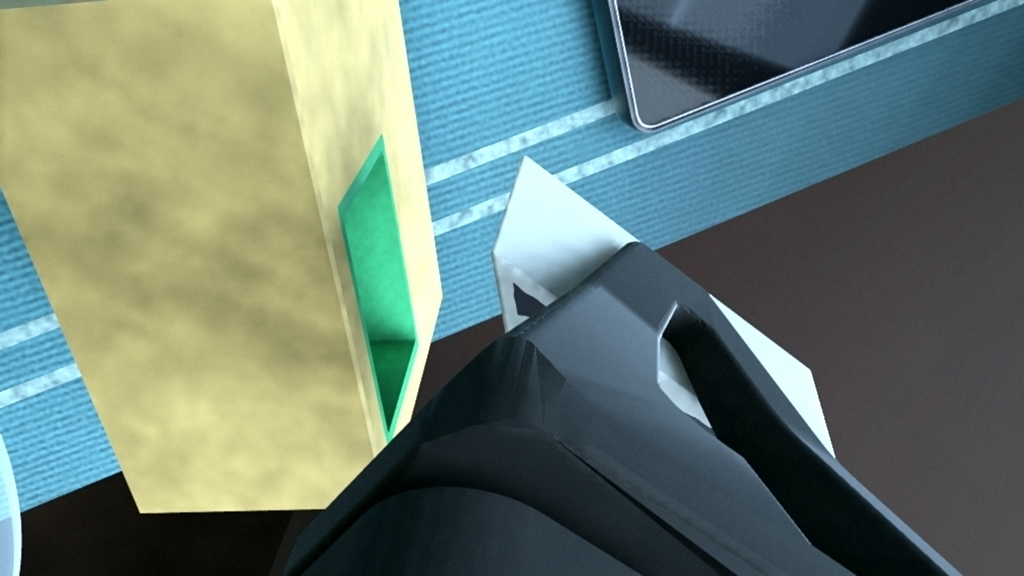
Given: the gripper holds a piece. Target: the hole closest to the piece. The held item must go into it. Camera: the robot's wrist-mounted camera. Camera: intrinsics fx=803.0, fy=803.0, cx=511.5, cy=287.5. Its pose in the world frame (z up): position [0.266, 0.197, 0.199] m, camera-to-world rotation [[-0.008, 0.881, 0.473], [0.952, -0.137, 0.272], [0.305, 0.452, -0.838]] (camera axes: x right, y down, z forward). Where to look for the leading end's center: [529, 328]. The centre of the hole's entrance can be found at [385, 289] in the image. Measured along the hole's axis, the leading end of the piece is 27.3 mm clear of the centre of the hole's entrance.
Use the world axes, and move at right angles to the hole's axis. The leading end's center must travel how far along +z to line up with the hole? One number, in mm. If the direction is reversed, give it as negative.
-25.2

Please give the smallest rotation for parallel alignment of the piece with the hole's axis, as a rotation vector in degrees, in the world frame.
[-5, 1, -3]

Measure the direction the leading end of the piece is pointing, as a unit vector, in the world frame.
[0.15, -0.89, -0.44]

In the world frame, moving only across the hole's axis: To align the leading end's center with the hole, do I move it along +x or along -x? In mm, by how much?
+x, 6.9 mm

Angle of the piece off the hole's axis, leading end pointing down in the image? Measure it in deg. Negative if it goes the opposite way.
0

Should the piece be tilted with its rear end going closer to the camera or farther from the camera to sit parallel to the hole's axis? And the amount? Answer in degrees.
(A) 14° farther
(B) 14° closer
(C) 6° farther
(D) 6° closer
C

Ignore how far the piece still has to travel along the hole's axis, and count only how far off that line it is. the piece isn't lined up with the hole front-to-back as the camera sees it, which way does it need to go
back, away from the camera

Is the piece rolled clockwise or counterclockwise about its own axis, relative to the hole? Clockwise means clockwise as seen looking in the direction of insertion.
Counterclockwise
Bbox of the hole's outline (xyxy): [343, 149, 415, 434]
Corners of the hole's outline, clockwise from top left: [382, 149], [415, 340], [388, 434], [343, 218]
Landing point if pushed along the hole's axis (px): [340, 336]
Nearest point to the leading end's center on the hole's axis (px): [538, 281]
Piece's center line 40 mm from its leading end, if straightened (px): [822, 315]
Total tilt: 6°
